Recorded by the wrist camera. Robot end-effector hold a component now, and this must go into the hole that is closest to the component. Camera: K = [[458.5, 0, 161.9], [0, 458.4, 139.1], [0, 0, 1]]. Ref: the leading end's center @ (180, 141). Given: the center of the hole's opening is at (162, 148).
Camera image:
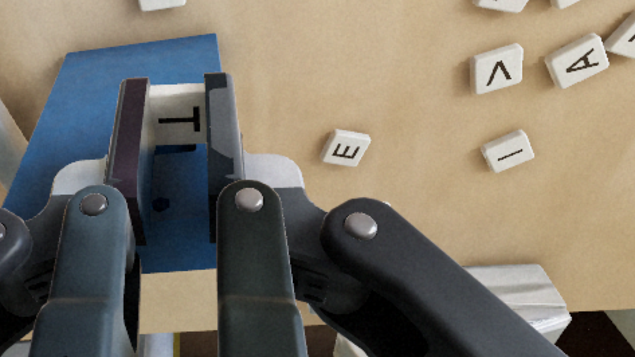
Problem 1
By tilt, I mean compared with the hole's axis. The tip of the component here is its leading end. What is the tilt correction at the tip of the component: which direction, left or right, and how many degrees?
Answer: Right, 3.9°

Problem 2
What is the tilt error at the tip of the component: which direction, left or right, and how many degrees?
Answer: Left, 3.9°

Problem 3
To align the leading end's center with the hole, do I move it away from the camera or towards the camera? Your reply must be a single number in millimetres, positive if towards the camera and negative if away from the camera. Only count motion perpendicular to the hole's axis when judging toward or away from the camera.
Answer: -4

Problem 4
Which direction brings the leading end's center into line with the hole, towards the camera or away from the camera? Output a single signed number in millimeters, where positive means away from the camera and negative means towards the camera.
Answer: +4

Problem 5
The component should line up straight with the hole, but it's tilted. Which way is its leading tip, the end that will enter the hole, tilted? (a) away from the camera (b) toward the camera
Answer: a

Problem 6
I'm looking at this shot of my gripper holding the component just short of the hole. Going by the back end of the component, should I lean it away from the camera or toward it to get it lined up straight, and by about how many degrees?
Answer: Away from the camera, 5.7°

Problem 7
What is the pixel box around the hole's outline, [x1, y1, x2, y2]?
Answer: [129, 139, 196, 157]

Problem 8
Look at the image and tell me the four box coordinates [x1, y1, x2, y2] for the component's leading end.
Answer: [148, 134, 213, 147]

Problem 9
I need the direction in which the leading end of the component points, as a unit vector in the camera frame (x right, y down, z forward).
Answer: [0.08, 0.73, 0.68]

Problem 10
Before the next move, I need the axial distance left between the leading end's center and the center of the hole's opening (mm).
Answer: 4 mm

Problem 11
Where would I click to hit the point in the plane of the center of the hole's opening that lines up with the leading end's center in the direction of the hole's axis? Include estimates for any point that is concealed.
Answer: (182, 152)
